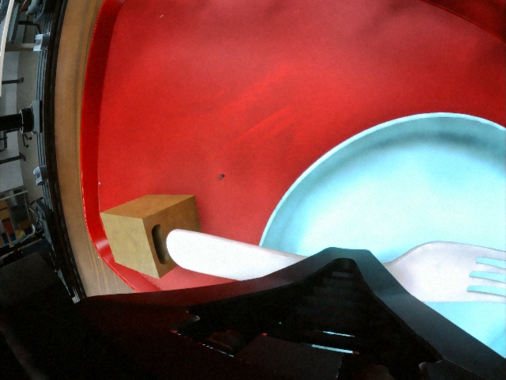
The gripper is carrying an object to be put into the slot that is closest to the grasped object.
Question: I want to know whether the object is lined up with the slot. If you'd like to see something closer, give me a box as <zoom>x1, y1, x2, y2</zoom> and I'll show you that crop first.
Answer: <zoom>60, 110, 310, 360</zoom>
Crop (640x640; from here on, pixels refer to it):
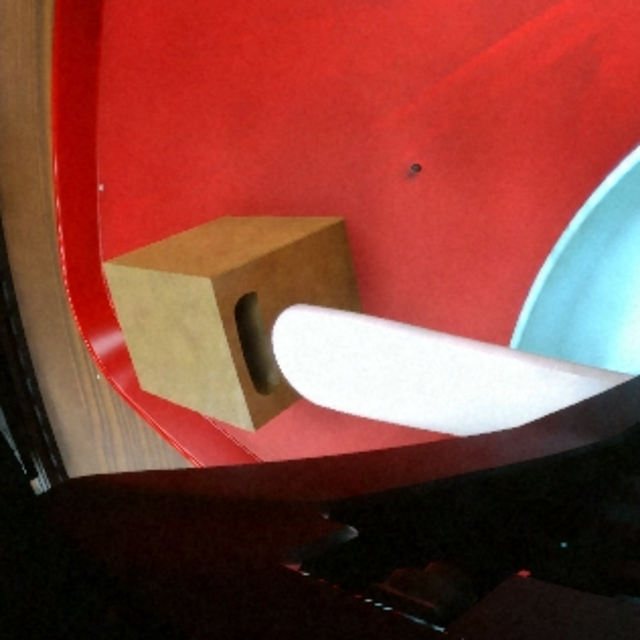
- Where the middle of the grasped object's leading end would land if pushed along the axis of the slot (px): (235, 340)
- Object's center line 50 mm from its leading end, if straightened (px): (492, 387)
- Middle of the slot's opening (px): (255, 346)
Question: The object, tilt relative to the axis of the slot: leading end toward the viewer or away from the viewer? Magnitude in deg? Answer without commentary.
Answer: Away, 1°
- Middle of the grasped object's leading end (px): (278, 350)
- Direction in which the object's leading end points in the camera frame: [-0.88, 0.00, 0.47]
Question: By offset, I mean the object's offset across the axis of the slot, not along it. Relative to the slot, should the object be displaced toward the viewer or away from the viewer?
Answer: Away from the viewer
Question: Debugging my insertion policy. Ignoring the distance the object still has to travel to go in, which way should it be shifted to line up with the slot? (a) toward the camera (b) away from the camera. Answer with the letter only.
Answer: b
